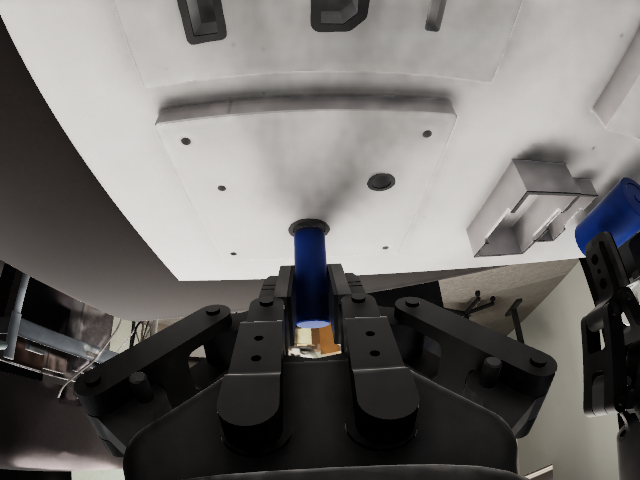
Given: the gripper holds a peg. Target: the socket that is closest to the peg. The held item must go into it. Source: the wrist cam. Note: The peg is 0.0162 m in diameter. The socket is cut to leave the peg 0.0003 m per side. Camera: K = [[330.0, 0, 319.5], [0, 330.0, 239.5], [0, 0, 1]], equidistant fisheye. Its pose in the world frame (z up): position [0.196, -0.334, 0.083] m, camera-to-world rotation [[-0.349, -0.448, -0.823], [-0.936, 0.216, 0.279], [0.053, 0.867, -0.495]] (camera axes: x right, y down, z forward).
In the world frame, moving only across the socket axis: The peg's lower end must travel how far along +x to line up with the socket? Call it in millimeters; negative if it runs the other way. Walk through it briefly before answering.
Move right ≈ 0.0 mm, along [-0.36, -0.93, 0.00]
Move to the far side ≈ -2.6 mm, along [-0.93, 0.36, 0.00]
x: 0.0 × -0.36 + -2.6 × -0.93 = 2.4 mm
Answer: 2.4
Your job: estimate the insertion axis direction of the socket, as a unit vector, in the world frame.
[0.00, 0.00, -1.00]
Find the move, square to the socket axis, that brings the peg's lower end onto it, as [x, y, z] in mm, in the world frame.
[2.5, -1.0, 0.0]
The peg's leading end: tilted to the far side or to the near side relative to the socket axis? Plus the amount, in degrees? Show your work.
Leading end at (309, 233)
30 mm back along its center line: (311, 287)
If it were straight, that would be at (311, 286)
The difference has a component of 0.7 px to the far side
At about 0.76 px/mm, that's 0.7 / 0.76 = 0.9 mm
Its back end leans asin(0.9 / 30) = 2° that way, so its leading end points to the near side
Answer: Near side, 2°
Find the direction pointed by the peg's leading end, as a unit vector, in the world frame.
[0.03, -0.01, -1.00]
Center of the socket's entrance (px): (309, 230)
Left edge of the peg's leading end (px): (293, 233)
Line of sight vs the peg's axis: 61°
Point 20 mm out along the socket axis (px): (310, 264)
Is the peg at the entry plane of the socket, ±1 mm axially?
Yes
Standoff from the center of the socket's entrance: 0.4 mm
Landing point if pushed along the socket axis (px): (309, 232)
